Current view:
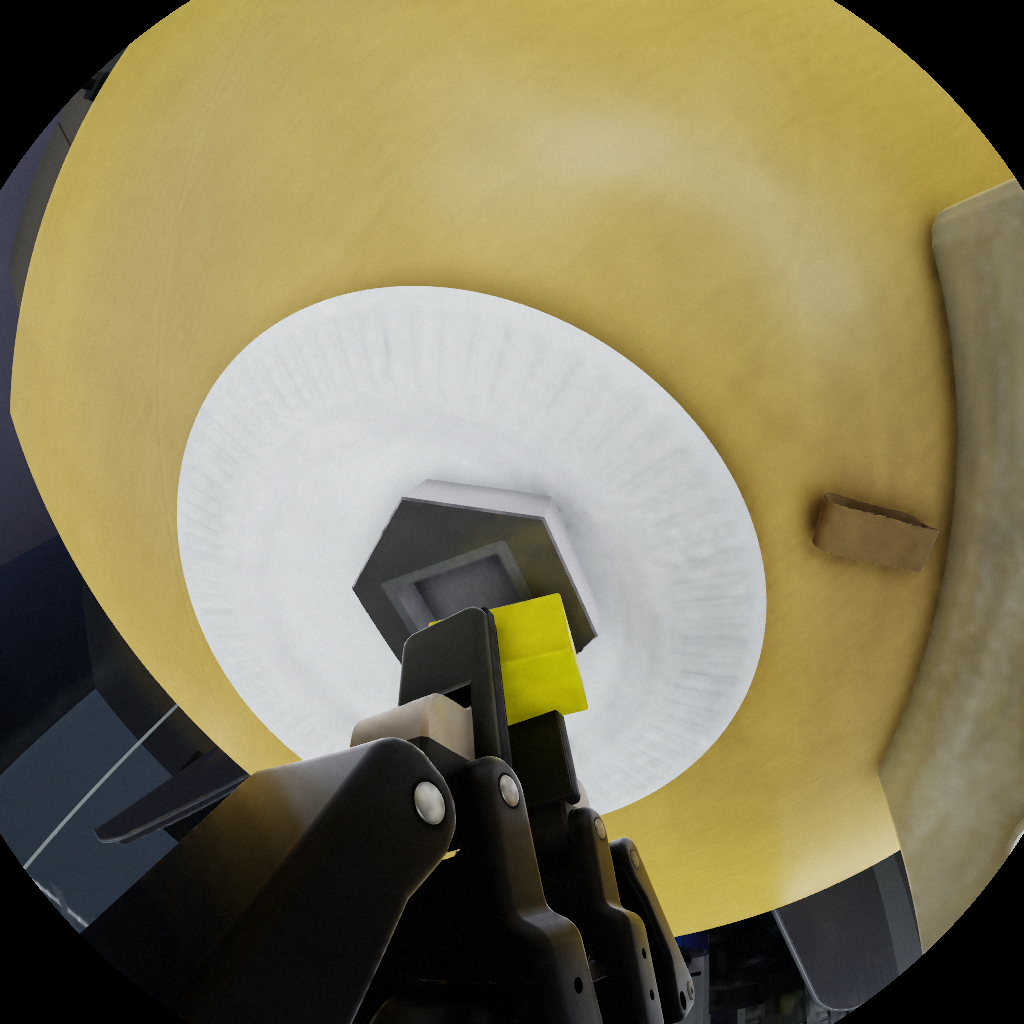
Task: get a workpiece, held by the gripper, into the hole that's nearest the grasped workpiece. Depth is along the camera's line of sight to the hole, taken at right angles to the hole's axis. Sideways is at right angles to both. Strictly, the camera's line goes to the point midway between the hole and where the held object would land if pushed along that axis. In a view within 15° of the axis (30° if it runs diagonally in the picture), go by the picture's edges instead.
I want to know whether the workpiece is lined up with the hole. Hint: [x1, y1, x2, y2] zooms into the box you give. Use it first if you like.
[250, 410, 730, 890]
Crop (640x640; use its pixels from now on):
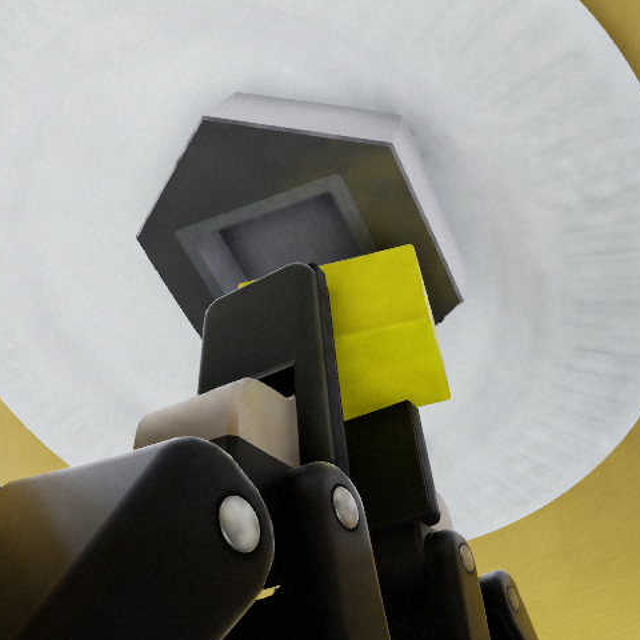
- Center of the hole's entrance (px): [287, 272]
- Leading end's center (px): [342, 309]
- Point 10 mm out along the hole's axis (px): [272, 300]
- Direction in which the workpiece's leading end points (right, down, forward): [-0.06, -0.52, 0.85]
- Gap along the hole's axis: 10.7 mm
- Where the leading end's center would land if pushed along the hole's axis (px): [353, 278]
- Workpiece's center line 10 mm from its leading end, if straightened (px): [330, 343]

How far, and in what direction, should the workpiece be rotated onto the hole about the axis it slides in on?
11 degrees counterclockwise

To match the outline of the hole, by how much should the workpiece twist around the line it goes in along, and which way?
Anticlockwise, 11°.

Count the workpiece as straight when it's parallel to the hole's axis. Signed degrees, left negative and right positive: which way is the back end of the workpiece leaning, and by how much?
+18°

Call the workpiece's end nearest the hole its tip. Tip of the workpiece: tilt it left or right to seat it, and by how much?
Right by 18°

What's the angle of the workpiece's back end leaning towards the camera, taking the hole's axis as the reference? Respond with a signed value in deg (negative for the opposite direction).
-6

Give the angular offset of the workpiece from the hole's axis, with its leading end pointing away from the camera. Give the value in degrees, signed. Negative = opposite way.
-6

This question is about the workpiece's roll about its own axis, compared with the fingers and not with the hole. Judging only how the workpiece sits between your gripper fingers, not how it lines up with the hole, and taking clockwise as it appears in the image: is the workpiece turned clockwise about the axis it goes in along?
Yes

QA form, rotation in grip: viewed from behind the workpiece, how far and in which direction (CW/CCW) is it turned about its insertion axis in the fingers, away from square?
15° CW

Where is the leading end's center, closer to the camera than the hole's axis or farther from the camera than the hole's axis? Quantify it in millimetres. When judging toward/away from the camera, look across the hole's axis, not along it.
5.7 mm closer

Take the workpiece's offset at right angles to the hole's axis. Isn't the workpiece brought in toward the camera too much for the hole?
Yes

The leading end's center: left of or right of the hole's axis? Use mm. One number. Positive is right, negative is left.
13.0

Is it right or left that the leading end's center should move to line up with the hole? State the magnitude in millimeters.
13.0 mm left

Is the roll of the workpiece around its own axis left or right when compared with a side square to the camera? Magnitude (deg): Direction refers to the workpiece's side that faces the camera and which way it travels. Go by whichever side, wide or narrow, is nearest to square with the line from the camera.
13 deg left
